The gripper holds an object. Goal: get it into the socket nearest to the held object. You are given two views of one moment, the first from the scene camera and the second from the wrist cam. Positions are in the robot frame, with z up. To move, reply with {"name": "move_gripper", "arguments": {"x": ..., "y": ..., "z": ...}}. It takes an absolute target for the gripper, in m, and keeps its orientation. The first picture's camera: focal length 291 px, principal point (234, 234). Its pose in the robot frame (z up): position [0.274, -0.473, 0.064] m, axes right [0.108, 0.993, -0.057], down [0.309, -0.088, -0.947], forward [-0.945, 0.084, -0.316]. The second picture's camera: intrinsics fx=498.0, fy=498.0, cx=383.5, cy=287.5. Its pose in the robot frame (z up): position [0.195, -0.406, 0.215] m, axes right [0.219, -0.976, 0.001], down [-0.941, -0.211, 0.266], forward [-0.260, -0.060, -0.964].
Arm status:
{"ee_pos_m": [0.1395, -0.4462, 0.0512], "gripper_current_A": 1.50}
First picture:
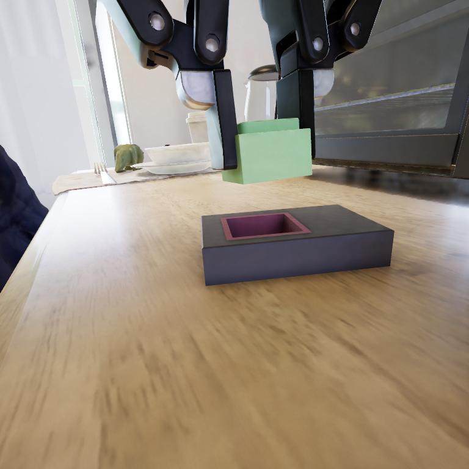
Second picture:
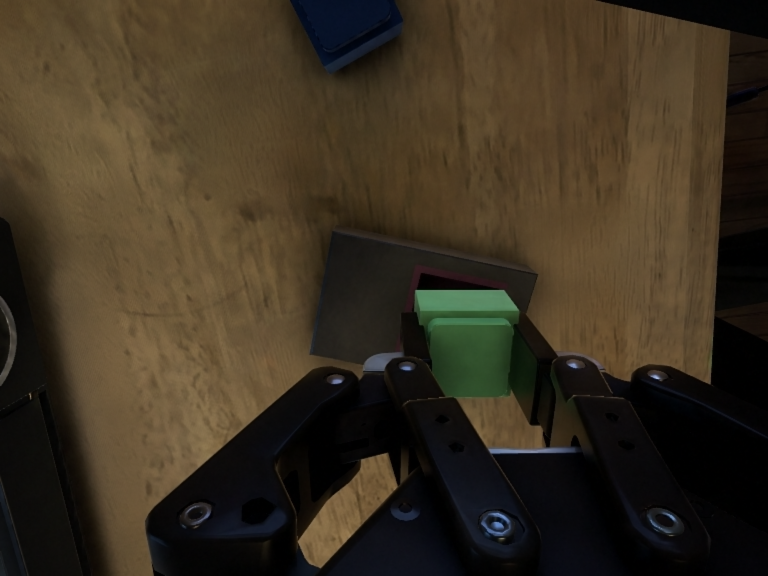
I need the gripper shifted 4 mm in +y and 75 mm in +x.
{"name": "move_gripper", "arguments": {"x": 0.2145, "y": -0.4422, "z": 0.0512}}
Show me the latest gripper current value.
1.50 A
